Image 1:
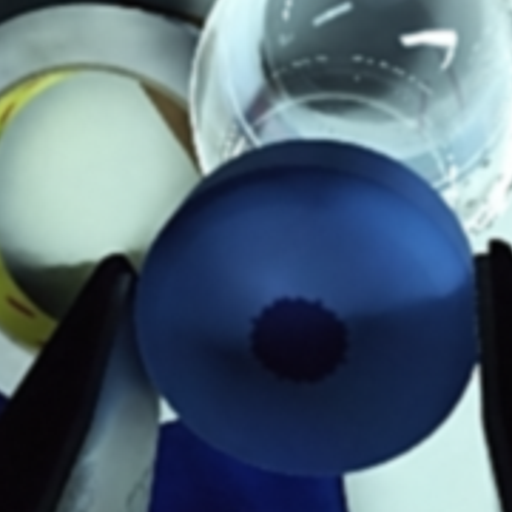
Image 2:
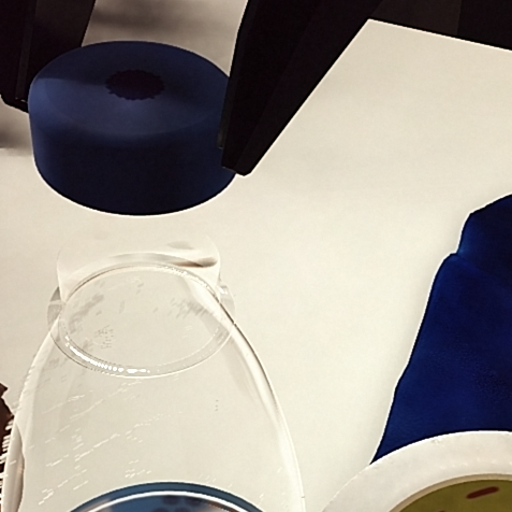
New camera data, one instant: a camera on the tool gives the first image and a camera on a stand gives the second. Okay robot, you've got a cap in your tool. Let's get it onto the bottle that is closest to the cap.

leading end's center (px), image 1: (317, 287)
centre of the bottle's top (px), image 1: (340, 181)
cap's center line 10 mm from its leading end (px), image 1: (305, 329)
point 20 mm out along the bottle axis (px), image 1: (326, 235)
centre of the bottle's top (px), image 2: (142, 308)
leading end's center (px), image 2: (138, 157)
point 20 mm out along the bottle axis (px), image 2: (136, 216)
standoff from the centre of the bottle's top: 30.2 mm
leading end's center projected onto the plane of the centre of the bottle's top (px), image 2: (148, 303)
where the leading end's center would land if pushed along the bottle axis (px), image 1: (340, 194)
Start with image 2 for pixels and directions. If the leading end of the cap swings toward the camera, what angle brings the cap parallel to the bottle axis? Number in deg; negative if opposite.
1
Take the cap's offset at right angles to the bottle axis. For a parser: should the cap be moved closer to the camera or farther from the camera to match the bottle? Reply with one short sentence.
It should be moved closer to the camera.
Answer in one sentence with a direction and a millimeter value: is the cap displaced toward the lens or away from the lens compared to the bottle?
It is displaced 1.5 mm away from the lens.
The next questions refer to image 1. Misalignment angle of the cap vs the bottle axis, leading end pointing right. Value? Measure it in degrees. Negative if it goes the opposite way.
1
